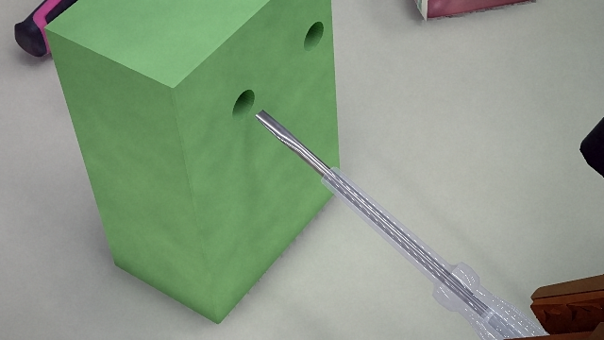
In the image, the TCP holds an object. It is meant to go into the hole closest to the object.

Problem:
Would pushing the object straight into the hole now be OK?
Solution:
Not yet. Tilt the object's rear end 16.0 deg up in the image and 14.8 deg toward the camera, pivoting on its leading end. Then slide it straight in.

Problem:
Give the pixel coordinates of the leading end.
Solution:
(258, 113)

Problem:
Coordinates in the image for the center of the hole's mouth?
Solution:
(243, 105)

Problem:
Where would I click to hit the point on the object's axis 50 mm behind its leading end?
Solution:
(413, 249)

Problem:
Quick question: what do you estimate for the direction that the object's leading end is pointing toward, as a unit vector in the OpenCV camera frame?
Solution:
[-0.74, -0.65, 0.17]

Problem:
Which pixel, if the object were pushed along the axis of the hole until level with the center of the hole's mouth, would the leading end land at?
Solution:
(243, 106)

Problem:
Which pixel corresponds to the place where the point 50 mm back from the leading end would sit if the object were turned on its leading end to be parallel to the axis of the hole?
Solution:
(436, 195)

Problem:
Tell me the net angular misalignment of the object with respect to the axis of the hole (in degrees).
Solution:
21.6 deg
